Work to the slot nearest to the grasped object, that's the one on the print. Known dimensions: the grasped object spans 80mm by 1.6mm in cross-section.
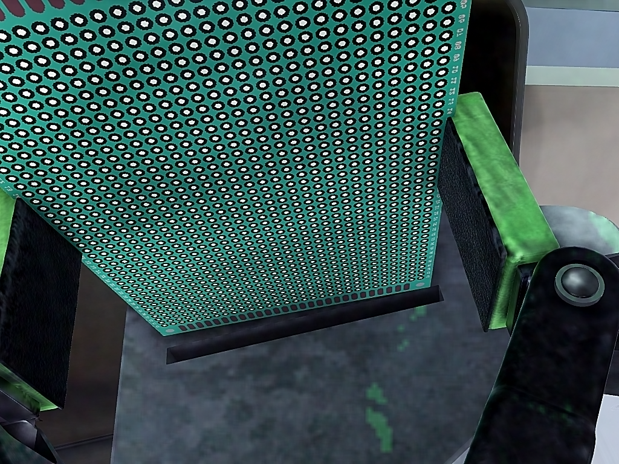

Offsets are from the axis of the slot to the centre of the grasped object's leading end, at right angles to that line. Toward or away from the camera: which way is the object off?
Away from the camera
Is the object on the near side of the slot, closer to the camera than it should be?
No
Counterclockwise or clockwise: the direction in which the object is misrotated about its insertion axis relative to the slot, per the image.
clockwise
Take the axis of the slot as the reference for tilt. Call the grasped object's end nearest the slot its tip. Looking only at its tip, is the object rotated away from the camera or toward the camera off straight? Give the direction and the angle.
Away from the camera, 15°
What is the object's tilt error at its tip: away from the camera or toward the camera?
The tip is off by 15° away from the camera.
